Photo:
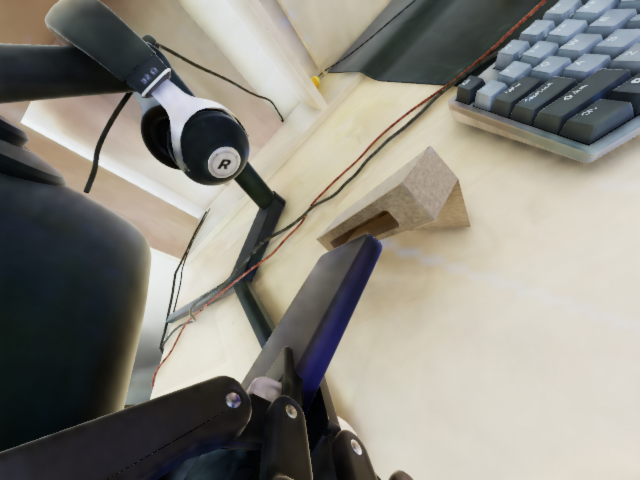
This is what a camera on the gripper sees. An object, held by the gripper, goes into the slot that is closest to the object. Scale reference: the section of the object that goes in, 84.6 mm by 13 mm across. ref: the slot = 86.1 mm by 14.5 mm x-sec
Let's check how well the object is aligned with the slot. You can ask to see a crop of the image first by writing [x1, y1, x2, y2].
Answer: [220, 160, 410, 350]
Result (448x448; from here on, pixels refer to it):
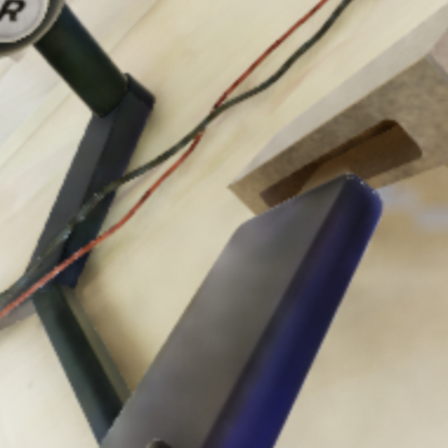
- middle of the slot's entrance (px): [321, 177]
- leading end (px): [298, 208]
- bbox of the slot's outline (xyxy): [261, 124, 419, 212]
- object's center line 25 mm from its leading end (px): [262, 272]
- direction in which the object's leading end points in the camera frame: [0.50, -0.77, 0.40]
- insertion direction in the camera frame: [0.60, -0.67, 0.44]
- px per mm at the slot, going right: 2.9
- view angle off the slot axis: 56°
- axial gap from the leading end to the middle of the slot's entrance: 16.2 mm
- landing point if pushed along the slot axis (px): [323, 176]
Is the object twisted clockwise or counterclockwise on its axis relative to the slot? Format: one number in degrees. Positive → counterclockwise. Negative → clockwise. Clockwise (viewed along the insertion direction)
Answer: 1
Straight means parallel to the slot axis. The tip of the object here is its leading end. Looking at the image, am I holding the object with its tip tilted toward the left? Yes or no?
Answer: Yes
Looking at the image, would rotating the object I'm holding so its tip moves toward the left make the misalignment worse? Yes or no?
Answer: Yes
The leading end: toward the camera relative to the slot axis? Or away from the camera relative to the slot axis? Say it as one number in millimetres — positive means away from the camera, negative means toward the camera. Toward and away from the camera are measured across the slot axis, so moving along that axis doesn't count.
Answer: -1.6
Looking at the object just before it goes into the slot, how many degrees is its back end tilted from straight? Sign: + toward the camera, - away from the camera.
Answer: -3°
